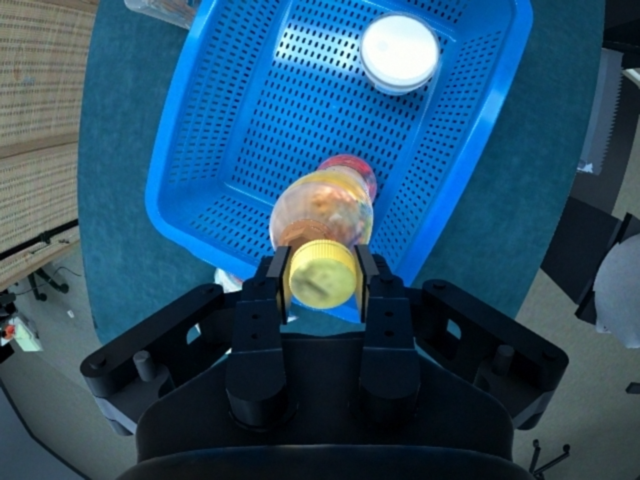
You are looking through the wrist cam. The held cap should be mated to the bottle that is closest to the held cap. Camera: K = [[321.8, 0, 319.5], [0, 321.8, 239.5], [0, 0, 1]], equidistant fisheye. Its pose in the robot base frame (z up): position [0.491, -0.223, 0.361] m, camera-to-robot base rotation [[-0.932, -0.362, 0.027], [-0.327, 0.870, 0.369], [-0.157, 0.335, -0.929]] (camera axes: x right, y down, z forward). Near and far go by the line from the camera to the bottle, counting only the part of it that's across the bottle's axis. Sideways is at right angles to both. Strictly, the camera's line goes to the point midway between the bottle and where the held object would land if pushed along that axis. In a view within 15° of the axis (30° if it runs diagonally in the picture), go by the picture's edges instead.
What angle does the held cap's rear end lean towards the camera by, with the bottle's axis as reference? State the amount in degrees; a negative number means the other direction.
-6
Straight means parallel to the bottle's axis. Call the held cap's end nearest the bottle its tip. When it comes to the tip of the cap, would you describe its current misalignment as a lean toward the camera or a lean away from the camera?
Toward
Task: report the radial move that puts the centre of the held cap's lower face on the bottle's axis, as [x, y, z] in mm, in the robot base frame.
[10.9, 1.9, 0.0]
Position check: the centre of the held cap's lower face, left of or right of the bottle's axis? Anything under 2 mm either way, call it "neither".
Right
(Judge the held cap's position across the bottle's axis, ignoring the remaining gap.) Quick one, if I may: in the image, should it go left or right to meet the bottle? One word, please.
left
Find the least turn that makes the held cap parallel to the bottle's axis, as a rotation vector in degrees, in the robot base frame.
[7, 12, 0]
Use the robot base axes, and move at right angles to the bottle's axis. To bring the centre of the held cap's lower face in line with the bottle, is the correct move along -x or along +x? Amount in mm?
+x, 11 mm
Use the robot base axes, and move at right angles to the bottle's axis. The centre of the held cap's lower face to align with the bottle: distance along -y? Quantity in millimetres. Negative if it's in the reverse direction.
-2
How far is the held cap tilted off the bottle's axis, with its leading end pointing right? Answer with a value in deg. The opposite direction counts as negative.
-12
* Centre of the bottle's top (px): [302, 257]
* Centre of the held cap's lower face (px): [323, 267]
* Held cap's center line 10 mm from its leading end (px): [323, 280]
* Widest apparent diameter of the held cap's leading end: 64 px
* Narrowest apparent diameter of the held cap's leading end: 52 px
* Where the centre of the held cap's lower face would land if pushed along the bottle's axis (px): [324, 262]
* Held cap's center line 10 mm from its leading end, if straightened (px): [319, 276]
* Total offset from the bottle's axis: 11 mm
